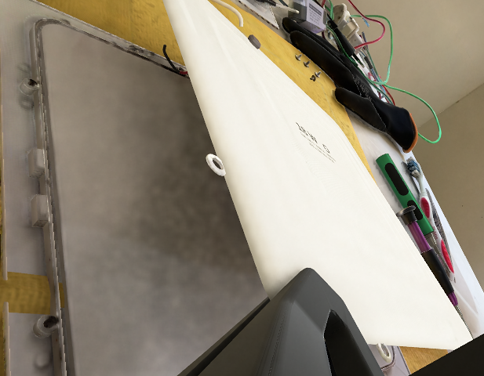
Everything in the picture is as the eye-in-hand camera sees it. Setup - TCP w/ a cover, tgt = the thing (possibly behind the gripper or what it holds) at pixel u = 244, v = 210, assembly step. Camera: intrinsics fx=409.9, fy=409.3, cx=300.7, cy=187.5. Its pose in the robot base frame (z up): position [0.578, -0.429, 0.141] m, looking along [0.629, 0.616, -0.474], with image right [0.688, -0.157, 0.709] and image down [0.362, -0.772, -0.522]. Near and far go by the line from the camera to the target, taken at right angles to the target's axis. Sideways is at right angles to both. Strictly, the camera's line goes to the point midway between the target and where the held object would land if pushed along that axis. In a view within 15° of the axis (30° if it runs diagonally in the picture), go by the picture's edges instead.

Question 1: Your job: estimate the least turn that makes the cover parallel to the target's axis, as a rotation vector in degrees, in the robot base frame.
[9, -8, 0]

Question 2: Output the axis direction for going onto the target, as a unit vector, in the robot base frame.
[0.00, 0.00, -1.00]

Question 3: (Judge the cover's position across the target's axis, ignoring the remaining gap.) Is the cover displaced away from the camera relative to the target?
Yes

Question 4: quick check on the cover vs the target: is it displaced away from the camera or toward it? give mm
away from the camera, 17 mm

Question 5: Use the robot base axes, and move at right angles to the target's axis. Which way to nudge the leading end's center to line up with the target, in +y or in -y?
-y

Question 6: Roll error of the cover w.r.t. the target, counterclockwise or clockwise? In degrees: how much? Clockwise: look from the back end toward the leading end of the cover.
clockwise, 7°

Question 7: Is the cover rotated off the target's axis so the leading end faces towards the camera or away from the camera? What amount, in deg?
towards, 12°

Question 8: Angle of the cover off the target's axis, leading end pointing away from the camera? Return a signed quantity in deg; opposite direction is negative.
-12

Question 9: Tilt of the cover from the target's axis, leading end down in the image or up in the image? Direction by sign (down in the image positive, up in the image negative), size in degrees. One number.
1

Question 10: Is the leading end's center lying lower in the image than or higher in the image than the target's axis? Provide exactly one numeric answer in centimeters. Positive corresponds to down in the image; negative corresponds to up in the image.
0.8
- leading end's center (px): x=324, y=167
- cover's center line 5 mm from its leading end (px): x=332, y=161
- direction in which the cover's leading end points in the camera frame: [-0.76, 0.59, 0.28]
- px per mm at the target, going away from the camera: 1.1
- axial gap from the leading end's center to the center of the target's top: 4.6 cm
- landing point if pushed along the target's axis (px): x=266, y=211
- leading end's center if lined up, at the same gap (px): x=304, y=164
